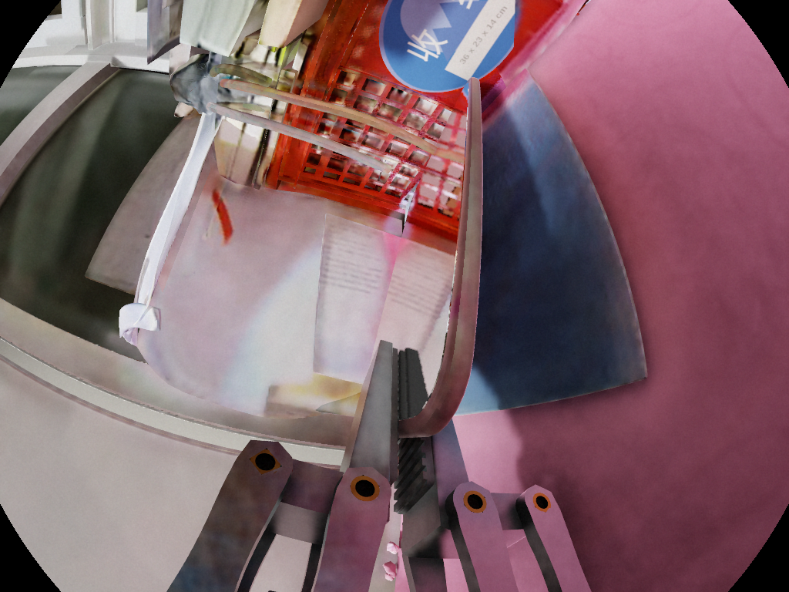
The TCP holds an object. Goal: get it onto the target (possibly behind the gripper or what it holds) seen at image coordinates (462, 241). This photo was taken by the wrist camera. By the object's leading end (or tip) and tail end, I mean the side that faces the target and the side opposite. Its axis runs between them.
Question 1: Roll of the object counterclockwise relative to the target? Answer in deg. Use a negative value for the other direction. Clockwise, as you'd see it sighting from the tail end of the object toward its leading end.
1
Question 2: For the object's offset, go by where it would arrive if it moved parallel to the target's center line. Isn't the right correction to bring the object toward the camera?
No
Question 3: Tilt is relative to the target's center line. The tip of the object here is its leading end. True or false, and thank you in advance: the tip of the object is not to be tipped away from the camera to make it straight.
False
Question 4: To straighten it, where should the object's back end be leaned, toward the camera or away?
It should be leaned toward the camera.
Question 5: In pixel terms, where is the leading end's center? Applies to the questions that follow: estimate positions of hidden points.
(427,242)
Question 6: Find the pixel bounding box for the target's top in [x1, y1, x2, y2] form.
[387, 64, 646, 419]
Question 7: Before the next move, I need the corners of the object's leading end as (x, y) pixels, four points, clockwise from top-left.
(480,73), (466,435), (361,439), (417,201)
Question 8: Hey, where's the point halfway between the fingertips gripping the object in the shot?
(397,375)
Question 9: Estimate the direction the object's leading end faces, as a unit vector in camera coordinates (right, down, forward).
[0.94, 0.30, 0.14]
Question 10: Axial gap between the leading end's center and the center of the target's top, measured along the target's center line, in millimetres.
23.4 mm
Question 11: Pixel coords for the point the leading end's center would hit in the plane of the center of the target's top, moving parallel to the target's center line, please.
(464,256)
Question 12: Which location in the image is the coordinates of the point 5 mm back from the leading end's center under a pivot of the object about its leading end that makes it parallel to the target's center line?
(418,239)
